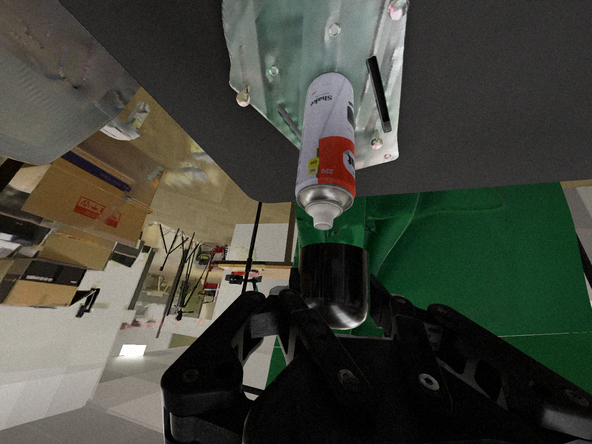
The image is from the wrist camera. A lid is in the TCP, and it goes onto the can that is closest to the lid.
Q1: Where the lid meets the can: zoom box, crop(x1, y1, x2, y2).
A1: crop(270, 210, 400, 340)
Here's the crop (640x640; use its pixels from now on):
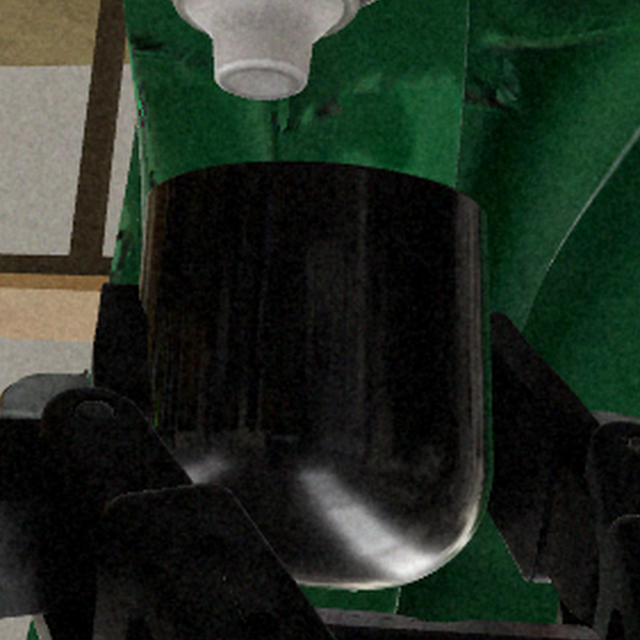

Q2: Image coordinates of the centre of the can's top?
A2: (260, 84)

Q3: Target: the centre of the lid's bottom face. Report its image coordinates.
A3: (311, 215)

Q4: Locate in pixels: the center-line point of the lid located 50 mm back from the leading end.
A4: (301, 559)

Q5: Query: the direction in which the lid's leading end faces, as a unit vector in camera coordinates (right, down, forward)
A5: [0.10, -0.91, 0.41]

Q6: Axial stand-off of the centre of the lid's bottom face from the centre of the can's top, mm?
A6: 21 mm

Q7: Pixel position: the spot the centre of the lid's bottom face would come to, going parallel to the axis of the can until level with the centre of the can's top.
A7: (314, 91)

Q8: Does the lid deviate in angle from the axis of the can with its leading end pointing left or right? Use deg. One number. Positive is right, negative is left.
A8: 0

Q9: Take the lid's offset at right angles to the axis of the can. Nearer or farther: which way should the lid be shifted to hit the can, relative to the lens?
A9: Nearer

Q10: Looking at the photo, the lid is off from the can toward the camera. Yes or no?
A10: No
